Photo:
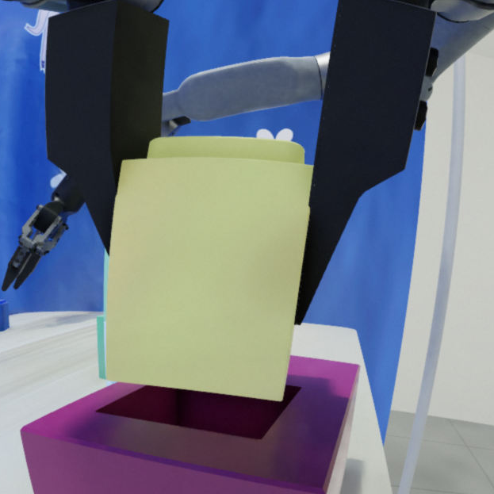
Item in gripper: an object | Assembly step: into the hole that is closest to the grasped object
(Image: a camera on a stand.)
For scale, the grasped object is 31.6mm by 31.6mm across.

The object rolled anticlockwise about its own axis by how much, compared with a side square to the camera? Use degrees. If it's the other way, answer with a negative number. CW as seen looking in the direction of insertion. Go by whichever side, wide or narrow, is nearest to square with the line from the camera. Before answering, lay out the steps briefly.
Across its leading end, its midline runs from (139, 360) to (286, 377)
Square to the camera, that would run from (134, 364) to (285, 372)
So it's rolled about 12° clockwise
So: -12
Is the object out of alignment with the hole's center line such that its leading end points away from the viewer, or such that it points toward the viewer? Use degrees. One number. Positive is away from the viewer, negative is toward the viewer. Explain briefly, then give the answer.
If it were straight, the object would be seen about 77° from end-on
It's seen about 75° from end-on
Its back end leans 77 - 75 = 2° toward the viewer, so its leading end points away from the viewer
So: 2
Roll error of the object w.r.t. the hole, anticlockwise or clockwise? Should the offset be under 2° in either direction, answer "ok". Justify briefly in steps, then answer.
Across its leading end, its midline runs from (139, 360) to (286, 377)
Matched to the hole, that would run from (146, 357) to (284, 380)
So it's rolled about 11° anticlockwise
So: Anticlockwise
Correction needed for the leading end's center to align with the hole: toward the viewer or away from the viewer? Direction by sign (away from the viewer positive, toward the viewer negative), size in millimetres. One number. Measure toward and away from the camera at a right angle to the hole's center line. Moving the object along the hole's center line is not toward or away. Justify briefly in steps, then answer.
Leading end at (210, 367), hole at (207, 396)
Gap along the axis ≈ 5.5 mm
Pushed straight in, it lands at (209, 393)
Its miss has a component of 3.6 px away from the viewer
Scale that way ≈ 1.45 px/mm
Offset = 3.6 / 1.45 = 2.5 mm
So: -2.5
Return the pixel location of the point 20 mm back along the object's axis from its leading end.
(219, 269)
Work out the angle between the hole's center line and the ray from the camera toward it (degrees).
72
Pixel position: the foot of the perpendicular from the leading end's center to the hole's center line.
(208, 370)
